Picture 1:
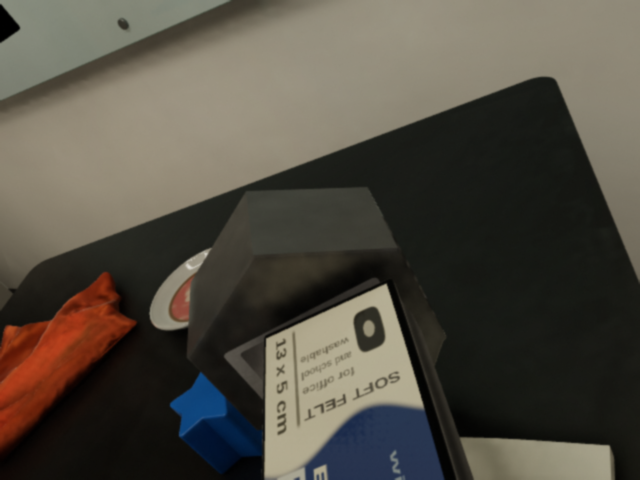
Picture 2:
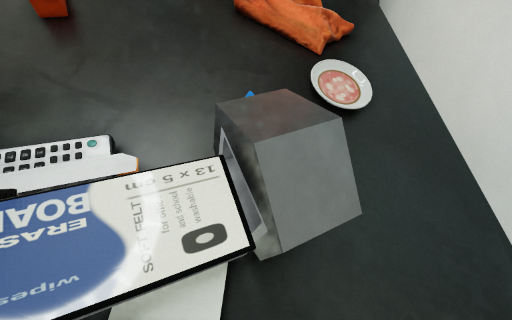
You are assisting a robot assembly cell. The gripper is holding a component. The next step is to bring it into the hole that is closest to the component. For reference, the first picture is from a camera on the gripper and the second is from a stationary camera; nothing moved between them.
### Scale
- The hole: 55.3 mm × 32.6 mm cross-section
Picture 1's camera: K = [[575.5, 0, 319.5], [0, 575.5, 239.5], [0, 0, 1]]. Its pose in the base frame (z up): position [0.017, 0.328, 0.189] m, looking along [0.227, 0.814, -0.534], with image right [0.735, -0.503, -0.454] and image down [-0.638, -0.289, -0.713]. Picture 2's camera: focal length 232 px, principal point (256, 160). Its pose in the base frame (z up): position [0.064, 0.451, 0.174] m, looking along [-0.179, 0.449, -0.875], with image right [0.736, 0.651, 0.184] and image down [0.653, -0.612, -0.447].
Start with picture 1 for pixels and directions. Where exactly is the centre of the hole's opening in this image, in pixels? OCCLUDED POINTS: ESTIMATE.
(321, 348)
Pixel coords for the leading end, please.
(343, 332)
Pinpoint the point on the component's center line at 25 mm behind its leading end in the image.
(351, 381)
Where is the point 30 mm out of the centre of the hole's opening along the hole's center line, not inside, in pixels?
(335, 406)
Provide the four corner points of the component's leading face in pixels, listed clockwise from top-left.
(262, 334), (391, 275), (422, 331), (299, 384)
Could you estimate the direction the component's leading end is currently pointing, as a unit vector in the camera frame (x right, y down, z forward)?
[-0.08, -0.51, 0.86]
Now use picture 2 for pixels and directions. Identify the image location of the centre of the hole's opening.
(238, 186)
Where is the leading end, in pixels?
(234, 205)
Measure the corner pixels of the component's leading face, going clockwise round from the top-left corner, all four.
(224, 152), (257, 248), (244, 255), (218, 174)
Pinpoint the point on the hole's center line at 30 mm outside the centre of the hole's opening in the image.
(190, 203)
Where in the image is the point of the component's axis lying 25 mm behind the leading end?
(189, 219)
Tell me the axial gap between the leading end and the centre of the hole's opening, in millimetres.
8.6
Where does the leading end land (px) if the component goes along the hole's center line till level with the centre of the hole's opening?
(248, 199)
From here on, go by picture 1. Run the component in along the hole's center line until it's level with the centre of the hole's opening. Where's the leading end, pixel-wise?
(339, 318)
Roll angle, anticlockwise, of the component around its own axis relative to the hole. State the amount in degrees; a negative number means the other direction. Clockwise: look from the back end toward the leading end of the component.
-1
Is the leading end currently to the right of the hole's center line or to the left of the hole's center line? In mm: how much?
9.4 mm right
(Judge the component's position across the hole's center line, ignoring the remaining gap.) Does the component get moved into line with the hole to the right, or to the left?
left
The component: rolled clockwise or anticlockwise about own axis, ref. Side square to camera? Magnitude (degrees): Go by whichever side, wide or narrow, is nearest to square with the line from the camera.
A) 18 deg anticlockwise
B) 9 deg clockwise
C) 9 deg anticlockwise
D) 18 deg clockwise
A
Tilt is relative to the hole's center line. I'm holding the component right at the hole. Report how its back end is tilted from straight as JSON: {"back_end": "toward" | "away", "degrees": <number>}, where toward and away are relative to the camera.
{"back_end": "toward", "degrees": 3}
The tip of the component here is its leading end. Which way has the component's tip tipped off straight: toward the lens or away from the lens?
Away from the lens, by 3°.
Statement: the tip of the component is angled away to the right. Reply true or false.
true
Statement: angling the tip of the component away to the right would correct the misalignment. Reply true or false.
false
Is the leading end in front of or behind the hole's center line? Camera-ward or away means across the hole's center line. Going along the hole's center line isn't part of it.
in front
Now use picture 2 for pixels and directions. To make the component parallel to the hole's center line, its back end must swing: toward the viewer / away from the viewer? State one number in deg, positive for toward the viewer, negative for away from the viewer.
-3
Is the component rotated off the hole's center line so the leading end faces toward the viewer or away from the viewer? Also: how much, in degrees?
3 deg away
